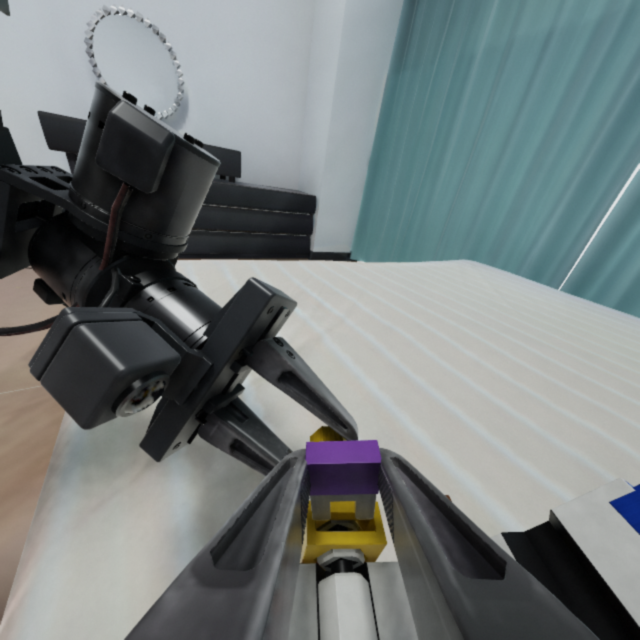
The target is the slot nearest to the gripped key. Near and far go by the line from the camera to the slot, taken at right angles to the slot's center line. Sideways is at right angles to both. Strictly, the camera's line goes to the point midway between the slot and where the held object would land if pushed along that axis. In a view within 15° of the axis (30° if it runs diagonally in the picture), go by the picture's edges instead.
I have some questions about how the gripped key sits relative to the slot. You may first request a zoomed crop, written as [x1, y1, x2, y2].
[270, 440, 400, 570]
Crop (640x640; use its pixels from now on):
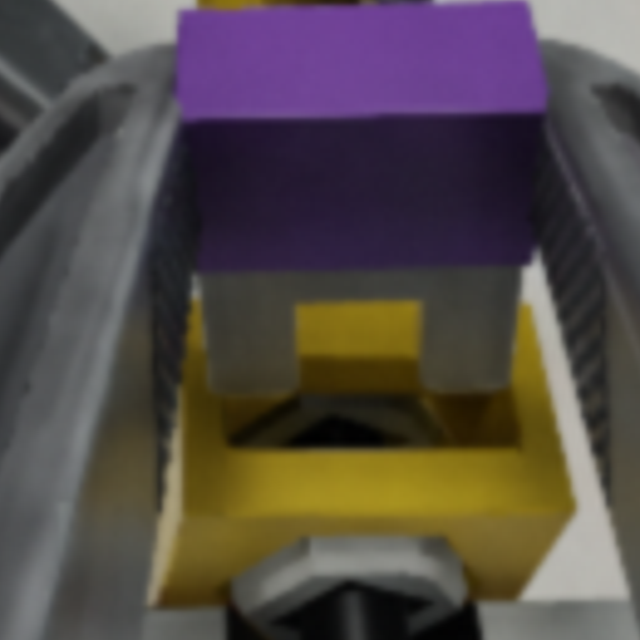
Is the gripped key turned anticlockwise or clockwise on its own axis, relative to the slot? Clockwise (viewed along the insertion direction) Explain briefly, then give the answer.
Across its leading end, its midline runs from (221, 384) to (495, 378)
Matched to the slot, that would run from (221, 394) to (493, 368)
So it's rolled about 3° clockwise
Answer: Clockwise
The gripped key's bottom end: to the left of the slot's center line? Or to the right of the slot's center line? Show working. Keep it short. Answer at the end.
Leading end at (358, 381), slot at (371, 403)
Gap along the axis ≈ 3.2 mm
Pushed straight in, it lands at (350, 399)
Its miss has a component of 21.7 px to the left
Scale that way ≈ 13.33 px/mm
Offset = 21.7 / 13.33 = 1.6 mm
Answer: Left
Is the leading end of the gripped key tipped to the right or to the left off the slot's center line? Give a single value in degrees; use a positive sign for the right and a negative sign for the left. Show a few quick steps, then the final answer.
Leading end at (358, 381)
30 mm back along its center line: (357, 167)
If it were straight, that would be at (443, 175)
The difference has a component of 82.1 px to the left
At about 15.34 px/mm, that's 82.1 / 15.34 = 5.4 mm
Its rear end leans asin(5.4 / 30) = 10° that way, so its leading end points to the right
Answer: +10
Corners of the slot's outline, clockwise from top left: (223, 357), (505, 360), (524, 450), (227, 451)
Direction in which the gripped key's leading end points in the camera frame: [0.04, 0.88, 0.47]
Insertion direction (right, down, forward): [-0.16, 0.86, 0.48]
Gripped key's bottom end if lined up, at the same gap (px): (379, 385)
